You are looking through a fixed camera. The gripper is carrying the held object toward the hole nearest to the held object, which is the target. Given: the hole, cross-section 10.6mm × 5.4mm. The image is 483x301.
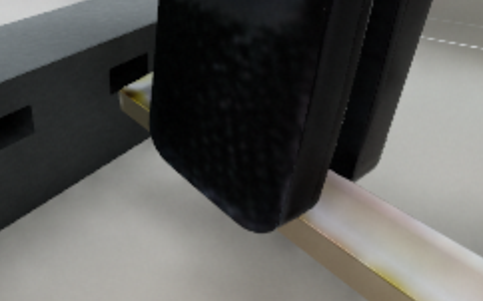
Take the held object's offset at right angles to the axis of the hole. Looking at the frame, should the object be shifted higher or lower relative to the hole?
Higher

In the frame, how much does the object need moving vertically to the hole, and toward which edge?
2.0 mm, toward the top edge

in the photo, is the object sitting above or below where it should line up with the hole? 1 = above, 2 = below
2

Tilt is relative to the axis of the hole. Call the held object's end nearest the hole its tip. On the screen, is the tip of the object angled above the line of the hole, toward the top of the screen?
Yes

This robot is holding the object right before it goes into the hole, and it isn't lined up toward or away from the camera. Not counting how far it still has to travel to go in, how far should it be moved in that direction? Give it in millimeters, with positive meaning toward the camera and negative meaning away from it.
-1.5 mm

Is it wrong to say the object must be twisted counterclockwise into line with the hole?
Yes

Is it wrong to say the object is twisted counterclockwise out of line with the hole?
No

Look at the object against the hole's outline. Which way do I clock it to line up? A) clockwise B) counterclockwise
A

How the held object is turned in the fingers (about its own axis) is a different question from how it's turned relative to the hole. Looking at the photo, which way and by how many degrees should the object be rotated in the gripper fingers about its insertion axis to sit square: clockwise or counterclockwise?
clockwise, 11°

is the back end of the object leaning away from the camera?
no

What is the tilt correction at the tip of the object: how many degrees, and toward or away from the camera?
6° toward the camera

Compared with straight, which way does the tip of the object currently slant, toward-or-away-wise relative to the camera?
Away from the camera
